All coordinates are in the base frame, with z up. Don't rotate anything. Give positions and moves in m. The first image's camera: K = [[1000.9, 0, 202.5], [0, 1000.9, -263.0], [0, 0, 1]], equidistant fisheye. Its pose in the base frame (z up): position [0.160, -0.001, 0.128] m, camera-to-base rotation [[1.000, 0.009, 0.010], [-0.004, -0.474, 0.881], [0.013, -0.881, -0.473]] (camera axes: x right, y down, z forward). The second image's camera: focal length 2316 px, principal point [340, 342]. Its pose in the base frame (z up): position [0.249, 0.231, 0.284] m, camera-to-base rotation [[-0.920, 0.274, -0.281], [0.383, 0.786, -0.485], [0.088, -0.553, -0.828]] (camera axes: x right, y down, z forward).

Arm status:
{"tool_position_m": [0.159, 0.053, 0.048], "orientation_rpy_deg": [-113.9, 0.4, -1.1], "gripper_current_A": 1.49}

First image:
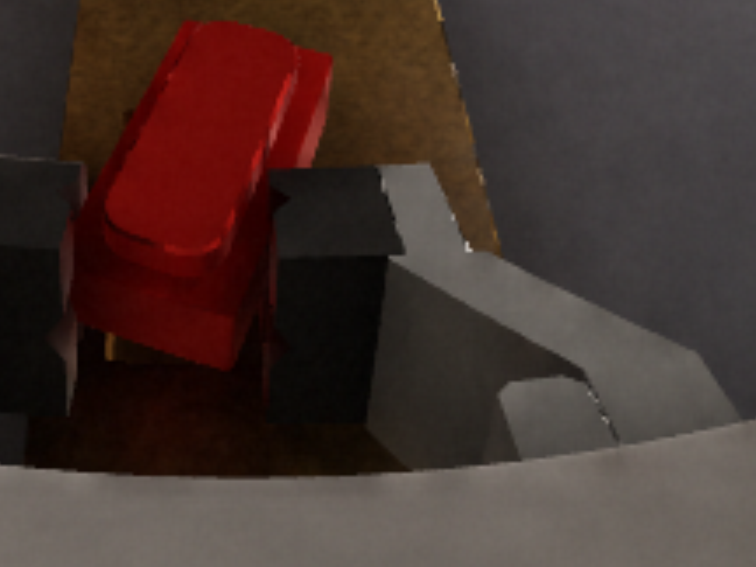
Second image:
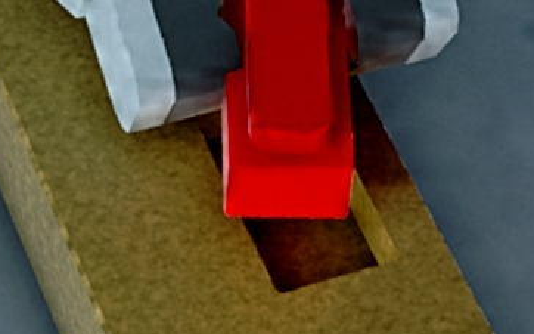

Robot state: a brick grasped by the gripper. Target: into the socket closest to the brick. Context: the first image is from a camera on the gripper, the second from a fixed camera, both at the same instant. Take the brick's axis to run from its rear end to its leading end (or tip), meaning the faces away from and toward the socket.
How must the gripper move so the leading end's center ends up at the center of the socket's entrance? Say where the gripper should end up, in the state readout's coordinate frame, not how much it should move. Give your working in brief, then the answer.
Now at [0.159, 0.053, 0.048]
Move by [-0.001, 0.004, -0.008]
x: 0.159 - 0.001 = 0.158
y: 0.053 + 0.004 = 0.057
z: 0.048 - 0.008 = 0.040
Answer: [0.158, 0.057, 0.040]
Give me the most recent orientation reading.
[-113.9, 0.4, -1.1]
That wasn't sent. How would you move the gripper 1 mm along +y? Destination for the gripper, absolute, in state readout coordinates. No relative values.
[0.159, 0.054, 0.048]
